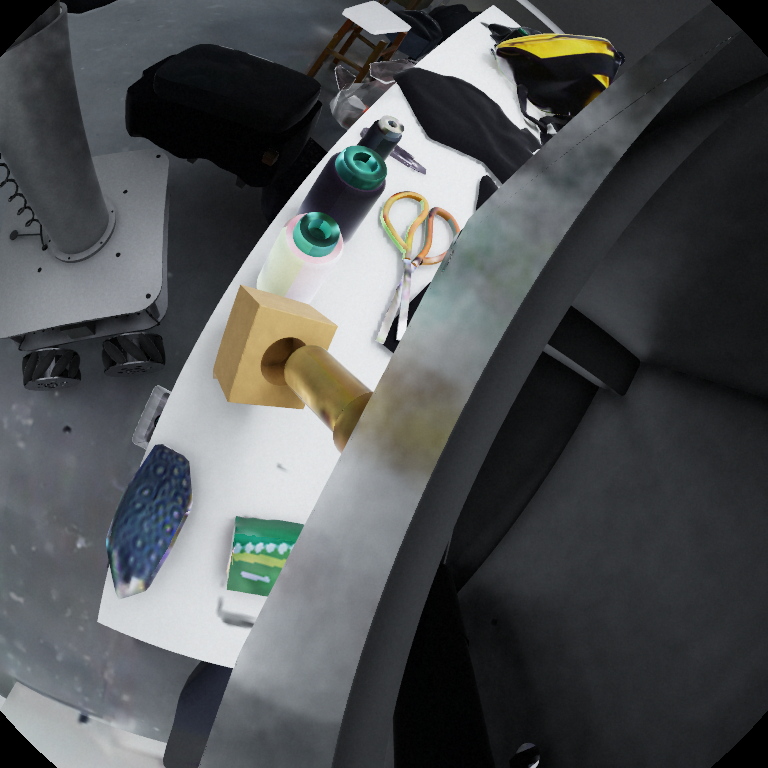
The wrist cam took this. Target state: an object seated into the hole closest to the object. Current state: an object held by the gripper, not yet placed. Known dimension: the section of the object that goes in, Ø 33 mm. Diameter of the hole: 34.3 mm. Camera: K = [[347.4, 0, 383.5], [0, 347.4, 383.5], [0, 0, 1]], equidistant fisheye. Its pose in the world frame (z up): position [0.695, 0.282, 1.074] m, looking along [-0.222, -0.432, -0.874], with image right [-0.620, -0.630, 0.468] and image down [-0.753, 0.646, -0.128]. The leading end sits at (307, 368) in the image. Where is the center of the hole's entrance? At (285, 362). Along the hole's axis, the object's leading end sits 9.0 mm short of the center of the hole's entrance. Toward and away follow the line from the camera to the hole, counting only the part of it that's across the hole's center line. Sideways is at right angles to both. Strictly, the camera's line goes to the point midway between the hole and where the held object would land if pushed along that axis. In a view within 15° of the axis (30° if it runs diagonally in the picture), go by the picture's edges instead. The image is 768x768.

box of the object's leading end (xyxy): [283, 344, 329, 390]
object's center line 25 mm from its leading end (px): (323, 384)
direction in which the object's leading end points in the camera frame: [-0.56, -0.42, 0.71]
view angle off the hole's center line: 35 degrees
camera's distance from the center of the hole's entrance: 22.5 cm
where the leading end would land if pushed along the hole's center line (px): (301, 361)
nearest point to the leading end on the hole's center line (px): (291, 368)
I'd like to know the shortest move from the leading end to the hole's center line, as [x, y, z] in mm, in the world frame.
[6.6, 8.9, 2.3]
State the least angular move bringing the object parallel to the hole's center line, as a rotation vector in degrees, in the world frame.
[-1, -5, 1]
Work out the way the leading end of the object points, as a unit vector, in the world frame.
[0.51, -0.23, -0.83]
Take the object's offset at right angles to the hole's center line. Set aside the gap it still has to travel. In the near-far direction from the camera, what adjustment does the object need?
Move it nearer the camera.
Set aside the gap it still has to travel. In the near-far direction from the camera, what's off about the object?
It's too far from the camera.
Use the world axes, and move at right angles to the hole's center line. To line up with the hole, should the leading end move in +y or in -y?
+y
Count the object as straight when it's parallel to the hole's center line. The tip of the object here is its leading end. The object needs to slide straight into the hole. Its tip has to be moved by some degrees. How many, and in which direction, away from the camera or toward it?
5 degrees, toward the camera.
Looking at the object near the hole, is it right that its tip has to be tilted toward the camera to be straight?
Yes
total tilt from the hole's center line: 5 degrees
